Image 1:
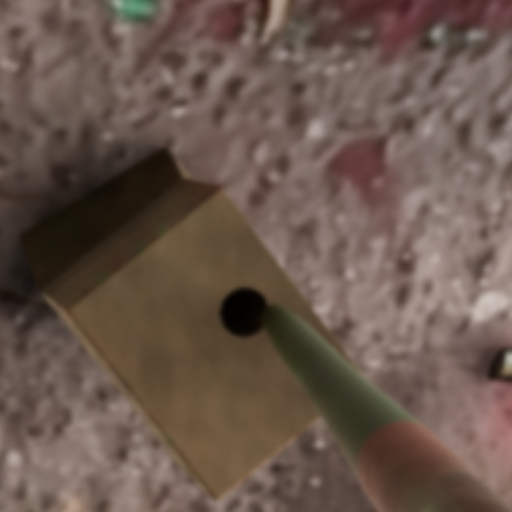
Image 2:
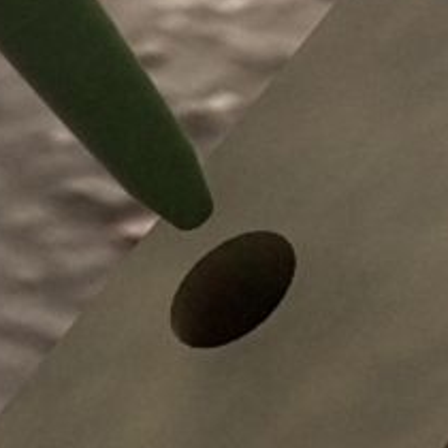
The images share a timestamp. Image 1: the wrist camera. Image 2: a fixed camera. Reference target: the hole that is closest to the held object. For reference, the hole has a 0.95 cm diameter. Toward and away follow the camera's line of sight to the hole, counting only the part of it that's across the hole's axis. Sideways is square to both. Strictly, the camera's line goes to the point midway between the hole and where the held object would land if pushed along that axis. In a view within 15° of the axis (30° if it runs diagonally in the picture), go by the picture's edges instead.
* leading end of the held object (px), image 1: x=271, y=312
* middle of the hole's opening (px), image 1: x=244, y=312
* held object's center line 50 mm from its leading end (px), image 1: x=317, y=367
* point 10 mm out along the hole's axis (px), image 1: x=256, y=318
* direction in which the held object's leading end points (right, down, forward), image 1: [-0.15, -0.24, 0.96]
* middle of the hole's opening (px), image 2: x=232, y=289
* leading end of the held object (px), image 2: x=193, y=212
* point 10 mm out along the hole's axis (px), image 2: x=151, y=196
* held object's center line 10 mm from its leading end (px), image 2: x=123, y=121
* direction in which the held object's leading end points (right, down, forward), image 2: [0.35, 0.65, 0.67]
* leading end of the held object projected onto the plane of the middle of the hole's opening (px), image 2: x=223, y=246
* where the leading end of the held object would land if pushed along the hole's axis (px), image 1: x=266, y=310
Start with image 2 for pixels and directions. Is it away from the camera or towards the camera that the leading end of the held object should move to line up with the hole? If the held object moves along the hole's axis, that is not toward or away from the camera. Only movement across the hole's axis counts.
towards
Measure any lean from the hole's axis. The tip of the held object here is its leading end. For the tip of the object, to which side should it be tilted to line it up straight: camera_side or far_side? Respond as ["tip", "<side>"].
["tip", "camera_side"]
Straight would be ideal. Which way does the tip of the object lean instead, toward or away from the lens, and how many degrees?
Away from the lens, 5.7°
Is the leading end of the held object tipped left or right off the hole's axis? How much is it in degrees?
left, 2.8°
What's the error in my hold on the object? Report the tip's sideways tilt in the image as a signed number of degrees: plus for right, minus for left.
-2.8°
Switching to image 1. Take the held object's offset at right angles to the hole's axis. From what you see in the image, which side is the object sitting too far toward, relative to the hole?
The right
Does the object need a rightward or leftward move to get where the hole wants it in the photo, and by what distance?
Leftward, 4.4 mm
